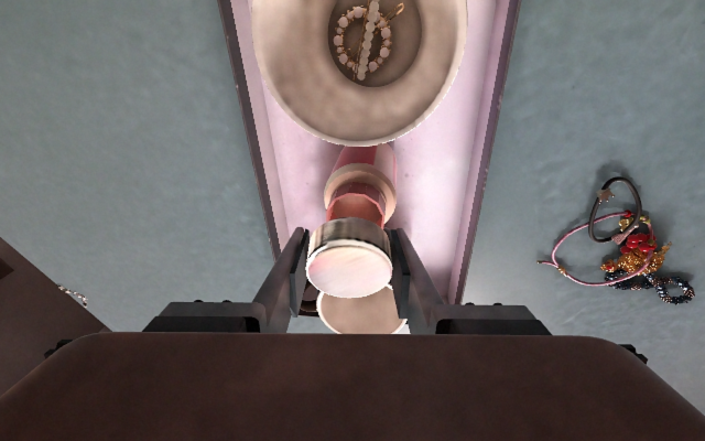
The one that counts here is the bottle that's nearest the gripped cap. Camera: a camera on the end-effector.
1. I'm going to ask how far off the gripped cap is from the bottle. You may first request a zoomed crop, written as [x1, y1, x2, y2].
[290, 180, 430, 320]
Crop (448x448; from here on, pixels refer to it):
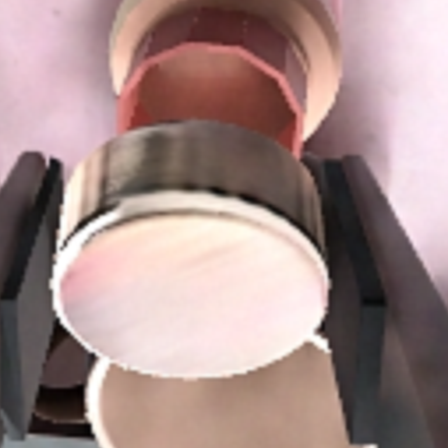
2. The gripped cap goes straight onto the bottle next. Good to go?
No. Swing the gripped cap's back end 9 degrees left and 11 degrees to the near side, pivoting on its leading end. Then push it straight on.
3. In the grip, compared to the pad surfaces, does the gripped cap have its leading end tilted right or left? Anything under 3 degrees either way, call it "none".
none
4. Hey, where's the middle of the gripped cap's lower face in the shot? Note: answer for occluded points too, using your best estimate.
(192, 208)
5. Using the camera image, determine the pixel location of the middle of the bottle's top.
(208, 128)
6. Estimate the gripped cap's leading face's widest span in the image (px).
255 px
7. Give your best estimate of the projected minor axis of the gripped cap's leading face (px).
171 px
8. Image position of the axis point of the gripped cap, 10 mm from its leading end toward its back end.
(191, 257)
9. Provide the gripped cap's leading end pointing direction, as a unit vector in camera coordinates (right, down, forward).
[0.01, -0.69, 0.73]
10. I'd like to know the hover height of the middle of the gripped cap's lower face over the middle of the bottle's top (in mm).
26.0 mm
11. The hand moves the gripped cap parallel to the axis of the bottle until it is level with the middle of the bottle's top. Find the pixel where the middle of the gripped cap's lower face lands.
(210, 126)
